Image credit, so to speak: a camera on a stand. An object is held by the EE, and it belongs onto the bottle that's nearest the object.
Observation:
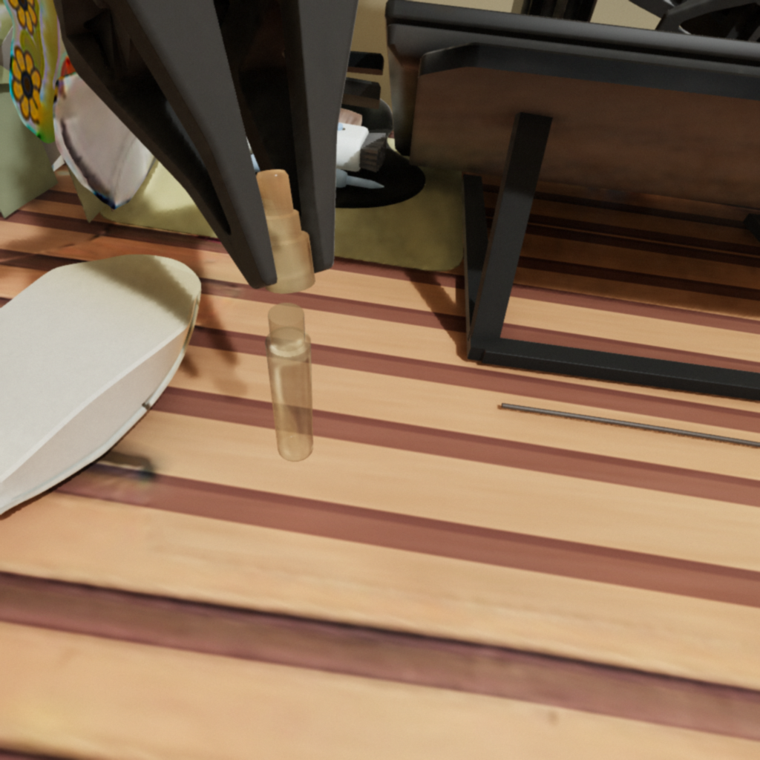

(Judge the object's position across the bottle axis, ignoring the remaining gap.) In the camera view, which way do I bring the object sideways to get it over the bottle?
To the left
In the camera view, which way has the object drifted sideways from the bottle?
To the right
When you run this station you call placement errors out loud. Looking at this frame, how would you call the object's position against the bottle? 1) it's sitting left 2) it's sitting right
2
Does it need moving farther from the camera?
No.
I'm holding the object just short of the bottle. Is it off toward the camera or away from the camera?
It's off away from the camera.
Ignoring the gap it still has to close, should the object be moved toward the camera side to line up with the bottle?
Yes
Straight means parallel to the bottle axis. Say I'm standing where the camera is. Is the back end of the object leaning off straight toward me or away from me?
Away
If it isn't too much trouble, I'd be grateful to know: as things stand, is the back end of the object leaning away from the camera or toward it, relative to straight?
Away
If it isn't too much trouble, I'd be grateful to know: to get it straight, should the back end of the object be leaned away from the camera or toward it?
Toward
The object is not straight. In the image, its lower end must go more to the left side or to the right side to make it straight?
left
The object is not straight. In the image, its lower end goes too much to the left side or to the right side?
right
